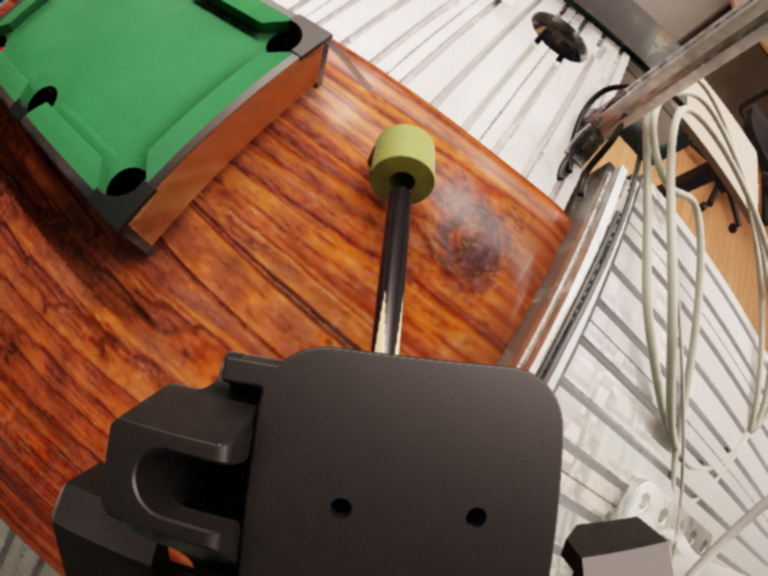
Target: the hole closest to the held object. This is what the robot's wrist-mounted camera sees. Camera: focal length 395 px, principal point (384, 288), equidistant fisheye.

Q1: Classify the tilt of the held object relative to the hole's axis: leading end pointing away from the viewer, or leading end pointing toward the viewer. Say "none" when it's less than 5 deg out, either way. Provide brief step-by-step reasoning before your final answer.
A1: Leading end at (400, 192)
50 mm back along its center line: (395, 241)
If it were straight, that would be at (395, 242)
The difference has a component of 0.9 px toward the viewer
At about 0.99 px/mm, that's 0.9 / 0.99 = 0.9 mm
Its rear end leans asin(0.9 / 50) = 1° that way, so its leading end points away from the viewer
So: none
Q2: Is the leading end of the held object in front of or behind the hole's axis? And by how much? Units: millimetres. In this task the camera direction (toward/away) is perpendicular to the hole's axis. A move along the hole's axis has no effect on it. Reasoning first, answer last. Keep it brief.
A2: Leading end at (400, 192), hole at (402, 181)
Gap along the axis ≈ 8.9 mm
Pushed straight in, it lands at (400, 184)
Its miss has a component of 2.9 px away from the viewer
Scale that way ≈ 0.99 px/mm
Offset = 2.9 / 0.99 = 2.9 mm
So: 2.9 mm behind
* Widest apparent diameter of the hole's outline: 26 px
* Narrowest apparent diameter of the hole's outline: 20 px
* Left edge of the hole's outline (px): (389, 180)
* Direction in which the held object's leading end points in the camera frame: [0.09, -0.81, 0.58]
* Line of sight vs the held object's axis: 41 deg
